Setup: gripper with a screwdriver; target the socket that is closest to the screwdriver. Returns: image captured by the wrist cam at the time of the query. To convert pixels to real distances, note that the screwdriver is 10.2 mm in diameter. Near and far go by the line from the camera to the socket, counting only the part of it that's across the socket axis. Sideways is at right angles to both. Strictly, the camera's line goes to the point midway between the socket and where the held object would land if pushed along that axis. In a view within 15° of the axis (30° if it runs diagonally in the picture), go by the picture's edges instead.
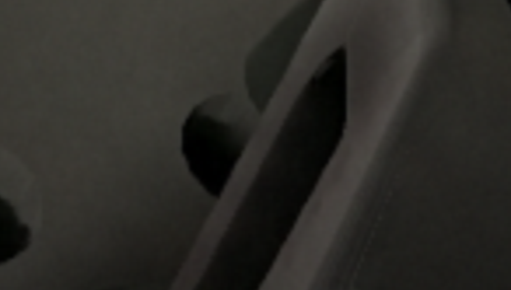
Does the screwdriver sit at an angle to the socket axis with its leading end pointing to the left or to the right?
left
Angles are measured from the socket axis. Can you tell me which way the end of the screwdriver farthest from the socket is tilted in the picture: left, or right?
Right
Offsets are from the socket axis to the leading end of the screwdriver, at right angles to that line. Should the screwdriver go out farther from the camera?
Yes
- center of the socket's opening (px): (246, 150)
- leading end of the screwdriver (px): (280, 92)
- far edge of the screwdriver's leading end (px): (301, 60)
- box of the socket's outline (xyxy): [181, 93, 310, 210]
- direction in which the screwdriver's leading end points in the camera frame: [-0.48, 0.49, 0.73]
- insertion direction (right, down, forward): [-0.34, 0.64, 0.69]
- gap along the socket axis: 12.0 mm
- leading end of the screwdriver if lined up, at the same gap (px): (290, 80)
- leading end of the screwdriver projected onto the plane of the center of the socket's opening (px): (235, 162)
